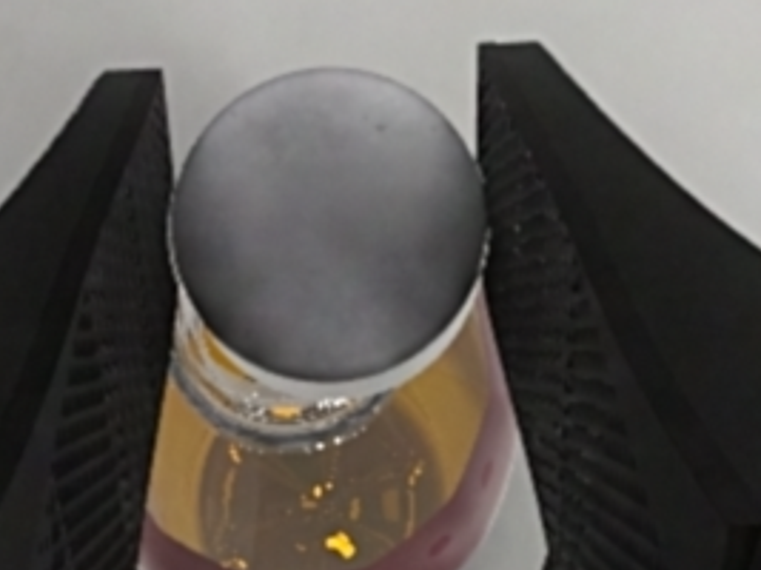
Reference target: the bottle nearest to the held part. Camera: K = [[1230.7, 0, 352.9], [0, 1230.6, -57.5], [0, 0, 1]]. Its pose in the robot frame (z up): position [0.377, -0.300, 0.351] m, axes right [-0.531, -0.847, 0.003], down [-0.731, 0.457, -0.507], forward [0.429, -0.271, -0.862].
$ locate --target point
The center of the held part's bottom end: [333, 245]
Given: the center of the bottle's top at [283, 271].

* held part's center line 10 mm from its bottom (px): [328, 219]
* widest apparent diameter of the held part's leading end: 297 px
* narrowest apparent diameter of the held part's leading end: 291 px
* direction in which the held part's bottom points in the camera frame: [0.03, 0.47, 0.88]
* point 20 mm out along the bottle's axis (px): [273, 211]
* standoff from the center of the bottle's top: 5 mm
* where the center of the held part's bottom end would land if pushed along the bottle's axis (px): [334, 259]
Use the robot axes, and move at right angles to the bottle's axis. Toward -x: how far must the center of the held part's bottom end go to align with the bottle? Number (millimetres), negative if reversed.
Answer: -2
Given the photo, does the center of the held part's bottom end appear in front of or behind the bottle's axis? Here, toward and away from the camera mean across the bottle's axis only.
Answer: behind
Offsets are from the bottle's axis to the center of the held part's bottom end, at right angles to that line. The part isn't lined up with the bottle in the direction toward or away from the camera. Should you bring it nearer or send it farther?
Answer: Nearer
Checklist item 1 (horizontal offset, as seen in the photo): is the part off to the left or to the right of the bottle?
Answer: Right
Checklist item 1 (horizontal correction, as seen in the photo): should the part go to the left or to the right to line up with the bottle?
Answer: Left
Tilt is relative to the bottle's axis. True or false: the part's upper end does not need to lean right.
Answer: false
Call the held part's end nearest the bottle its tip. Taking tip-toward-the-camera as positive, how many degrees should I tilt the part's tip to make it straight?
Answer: 2 degrees
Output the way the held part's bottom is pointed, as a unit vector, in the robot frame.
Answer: [0.02, -0.05, -1.00]
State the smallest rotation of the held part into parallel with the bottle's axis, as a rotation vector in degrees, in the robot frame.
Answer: [3, 1, 0]
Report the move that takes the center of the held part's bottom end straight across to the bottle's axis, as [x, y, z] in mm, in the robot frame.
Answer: [1.8, 5.2, 0.0]
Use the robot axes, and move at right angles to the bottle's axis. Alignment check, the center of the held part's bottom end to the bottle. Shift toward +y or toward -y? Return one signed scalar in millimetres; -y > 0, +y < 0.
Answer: -5
